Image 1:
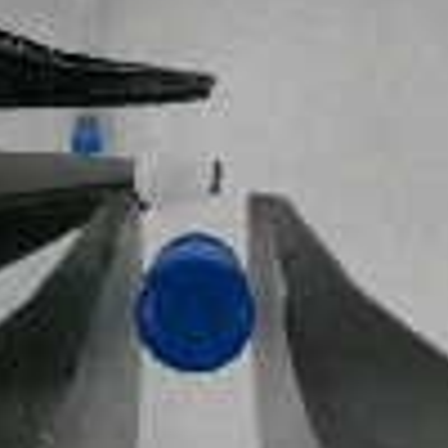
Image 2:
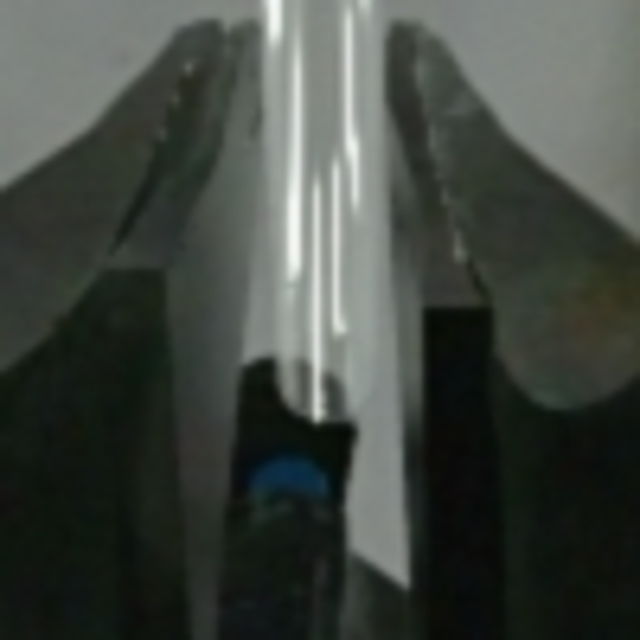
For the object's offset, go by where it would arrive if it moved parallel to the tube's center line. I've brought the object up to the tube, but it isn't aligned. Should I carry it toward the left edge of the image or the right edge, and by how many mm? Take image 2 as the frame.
The right edge, 5.7 mm
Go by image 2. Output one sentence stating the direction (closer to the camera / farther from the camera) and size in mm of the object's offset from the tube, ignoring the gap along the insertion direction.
The object is 4.2 mm farther from the camera.
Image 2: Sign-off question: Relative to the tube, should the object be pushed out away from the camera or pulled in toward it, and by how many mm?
In toward the camera, 4.2 mm
